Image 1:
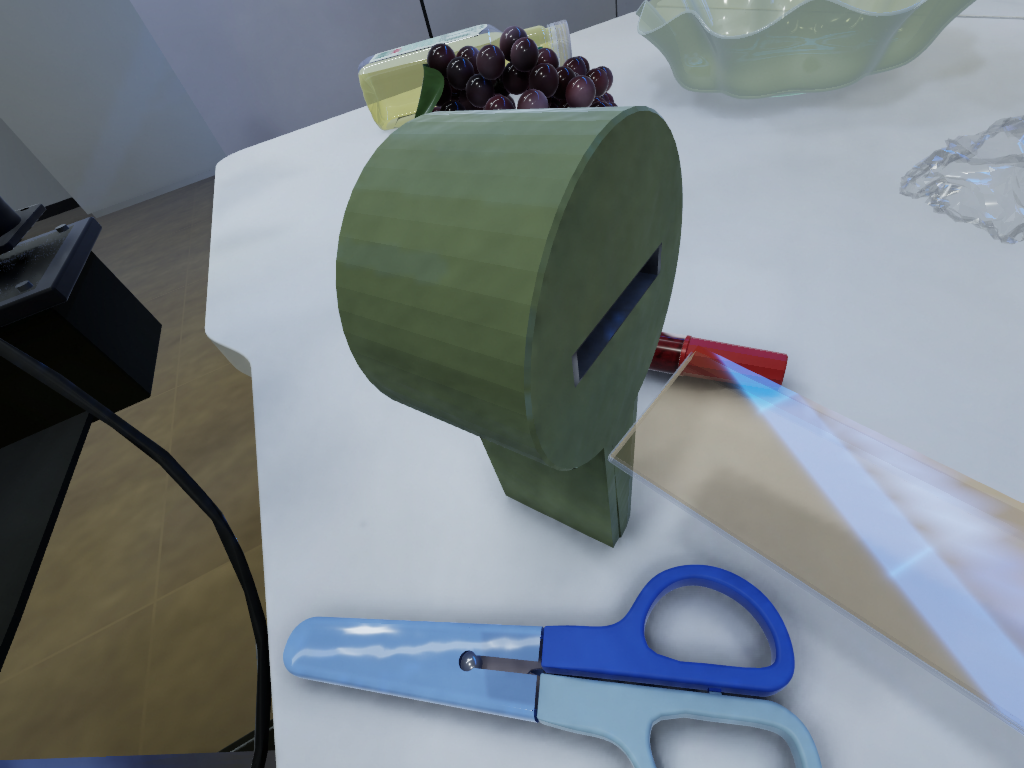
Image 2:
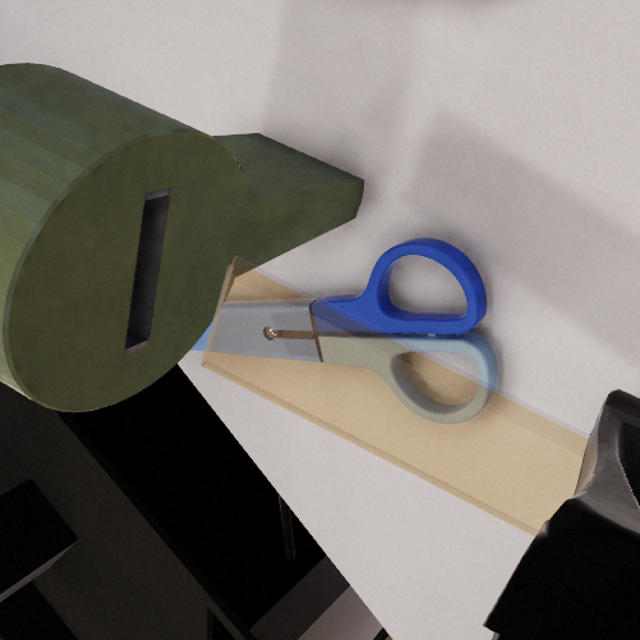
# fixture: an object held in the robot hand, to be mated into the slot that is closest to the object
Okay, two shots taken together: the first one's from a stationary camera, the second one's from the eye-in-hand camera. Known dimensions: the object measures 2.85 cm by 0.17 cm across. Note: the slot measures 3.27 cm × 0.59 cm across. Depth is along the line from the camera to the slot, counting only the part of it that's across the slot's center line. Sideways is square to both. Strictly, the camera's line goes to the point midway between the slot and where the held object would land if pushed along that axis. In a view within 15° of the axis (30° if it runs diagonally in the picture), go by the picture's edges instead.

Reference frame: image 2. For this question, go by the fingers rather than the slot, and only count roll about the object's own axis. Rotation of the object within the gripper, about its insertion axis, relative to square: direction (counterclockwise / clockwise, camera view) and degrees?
counterclockwise, 4.5°
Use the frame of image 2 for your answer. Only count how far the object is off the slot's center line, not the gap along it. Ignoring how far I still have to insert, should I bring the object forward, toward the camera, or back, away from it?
I should bring it forward.
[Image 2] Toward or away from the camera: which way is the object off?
Away from the camera
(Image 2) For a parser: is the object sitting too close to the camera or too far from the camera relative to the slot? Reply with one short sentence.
It is too far from the camera.
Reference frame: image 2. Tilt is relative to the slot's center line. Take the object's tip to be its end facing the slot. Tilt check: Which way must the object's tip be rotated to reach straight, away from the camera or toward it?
The tip must be rotated 13.4° away from the camera.
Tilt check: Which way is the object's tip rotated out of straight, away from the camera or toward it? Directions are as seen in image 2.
The tip is rotated 13.4° toward the camera.
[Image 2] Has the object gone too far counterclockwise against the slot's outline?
Yes
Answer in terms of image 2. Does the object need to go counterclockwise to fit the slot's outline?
No
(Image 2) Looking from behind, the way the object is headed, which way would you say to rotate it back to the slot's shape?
Clockwise.
